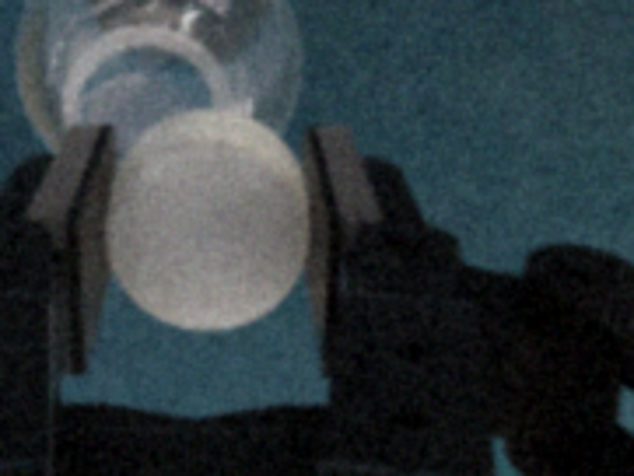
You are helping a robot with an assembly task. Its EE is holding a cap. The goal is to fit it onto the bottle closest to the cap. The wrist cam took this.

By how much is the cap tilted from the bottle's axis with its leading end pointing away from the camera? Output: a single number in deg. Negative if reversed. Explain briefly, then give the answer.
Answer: If it were straight, the cap would be seen about 25° from end-on
It's seen about 18° from end-on
Its tail end leans 25 - 18 = 7° closer to the camera, so its leading end points farther from the camera
Answer: 7
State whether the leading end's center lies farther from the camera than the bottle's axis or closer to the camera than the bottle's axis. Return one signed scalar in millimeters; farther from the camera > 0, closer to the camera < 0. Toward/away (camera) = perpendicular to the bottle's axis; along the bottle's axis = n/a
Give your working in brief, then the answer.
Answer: Leading end at [209, 202], bottle at [139, 143]
Gap along the axis ≈ 9.9 mm
Pushed straight on, it lands at [211, 178]
Its miss has a component of 23.5 px farther from the camera
Scale that way ≈ 5.51 px/mm
Offset = 23.5 / 5.51 = 4.3 mm
Answer: 4.3
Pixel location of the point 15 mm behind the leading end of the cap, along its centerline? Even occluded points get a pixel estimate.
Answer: [207, 234]
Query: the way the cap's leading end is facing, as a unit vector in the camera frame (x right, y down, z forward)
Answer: [0.00, -0.18, 0.98]
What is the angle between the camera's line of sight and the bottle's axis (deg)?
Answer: 22°
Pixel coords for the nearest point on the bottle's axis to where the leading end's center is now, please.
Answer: [133, 166]
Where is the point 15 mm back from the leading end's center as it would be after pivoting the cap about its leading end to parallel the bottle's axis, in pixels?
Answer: [207, 246]
